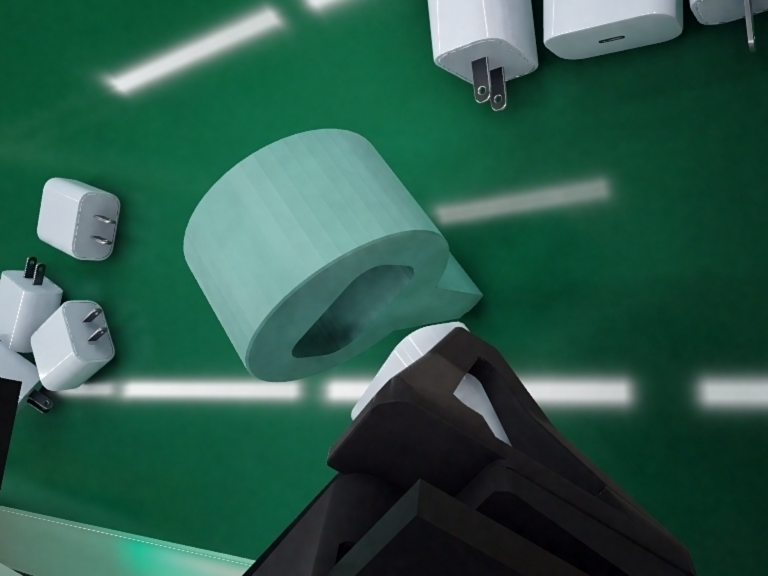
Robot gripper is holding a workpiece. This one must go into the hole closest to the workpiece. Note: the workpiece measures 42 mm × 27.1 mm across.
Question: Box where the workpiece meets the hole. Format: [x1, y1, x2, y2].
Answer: [260, 220, 540, 500]
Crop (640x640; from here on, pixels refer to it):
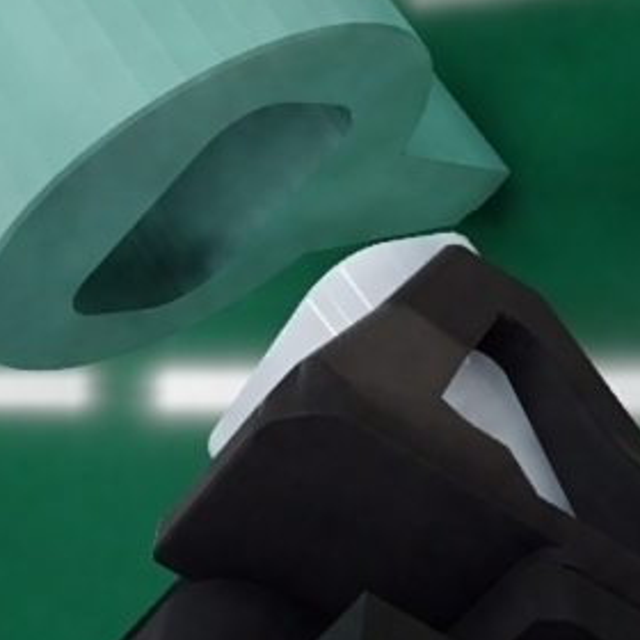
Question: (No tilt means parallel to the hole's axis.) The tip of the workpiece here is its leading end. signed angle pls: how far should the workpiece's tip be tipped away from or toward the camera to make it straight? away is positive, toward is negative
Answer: -6°
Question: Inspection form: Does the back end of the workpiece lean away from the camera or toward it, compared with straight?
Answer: The back end leans 6° toward the camera.
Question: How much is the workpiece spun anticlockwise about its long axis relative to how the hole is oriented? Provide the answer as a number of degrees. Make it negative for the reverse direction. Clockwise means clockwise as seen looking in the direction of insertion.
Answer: 11
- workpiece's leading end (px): x=333, y=344
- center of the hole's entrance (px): x=213, y=212
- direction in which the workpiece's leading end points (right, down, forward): [-0.52, -0.70, 0.48]
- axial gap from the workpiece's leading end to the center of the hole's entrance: 24.6 mm
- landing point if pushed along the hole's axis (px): x=233, y=197
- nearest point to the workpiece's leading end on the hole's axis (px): x=312, y=360
